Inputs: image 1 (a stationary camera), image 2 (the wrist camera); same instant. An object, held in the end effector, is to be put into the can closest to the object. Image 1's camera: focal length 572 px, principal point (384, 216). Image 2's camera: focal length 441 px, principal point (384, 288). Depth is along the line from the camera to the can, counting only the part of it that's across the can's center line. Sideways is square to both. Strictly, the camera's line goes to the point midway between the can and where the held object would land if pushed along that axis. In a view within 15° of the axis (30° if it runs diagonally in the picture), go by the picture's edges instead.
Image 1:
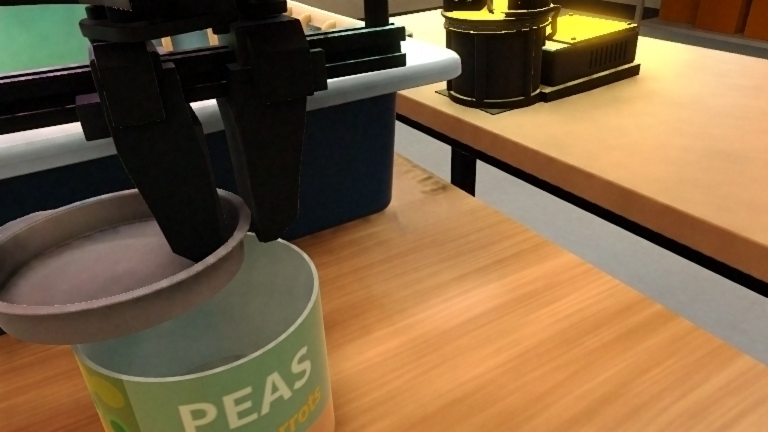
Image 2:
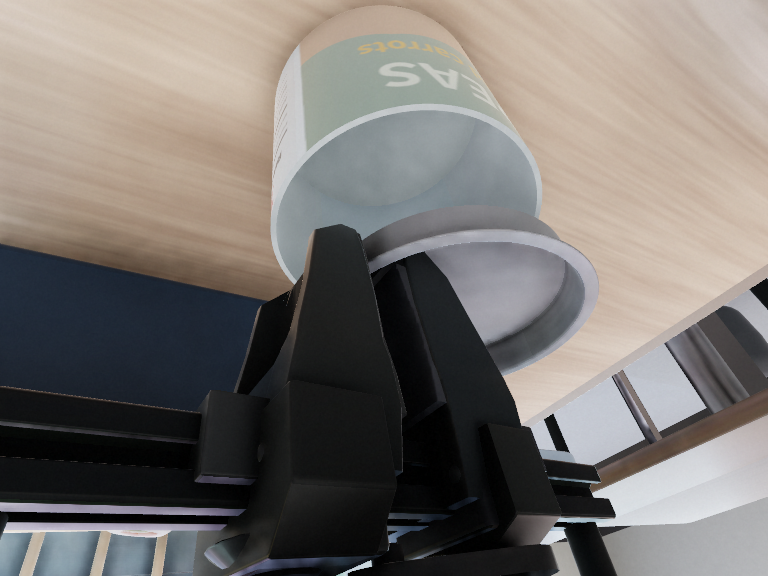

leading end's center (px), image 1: (128, 271)
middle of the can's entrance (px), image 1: (198, 293)
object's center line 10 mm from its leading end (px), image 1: (117, 237)
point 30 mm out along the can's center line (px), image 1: (174, 191)
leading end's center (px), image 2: (445, 294)
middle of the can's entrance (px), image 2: (409, 234)
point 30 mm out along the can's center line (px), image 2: (437, 339)
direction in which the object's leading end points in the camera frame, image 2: [-0.10, -0.79, 0.60]
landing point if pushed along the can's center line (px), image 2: (438, 273)
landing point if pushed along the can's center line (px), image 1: (135, 295)

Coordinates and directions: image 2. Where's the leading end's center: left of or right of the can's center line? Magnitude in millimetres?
right, 4.2 mm

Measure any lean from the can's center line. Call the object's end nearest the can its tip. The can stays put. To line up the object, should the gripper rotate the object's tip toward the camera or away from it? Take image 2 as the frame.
Rotate the tip 3° away from the camera.

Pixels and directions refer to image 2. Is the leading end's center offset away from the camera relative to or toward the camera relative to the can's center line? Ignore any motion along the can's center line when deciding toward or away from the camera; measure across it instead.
away

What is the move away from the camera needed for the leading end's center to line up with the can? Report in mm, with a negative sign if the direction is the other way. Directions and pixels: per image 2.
-16.3

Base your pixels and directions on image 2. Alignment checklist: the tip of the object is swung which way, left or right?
right

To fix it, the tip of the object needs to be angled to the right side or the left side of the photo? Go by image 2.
It needs to be angled to the left side.
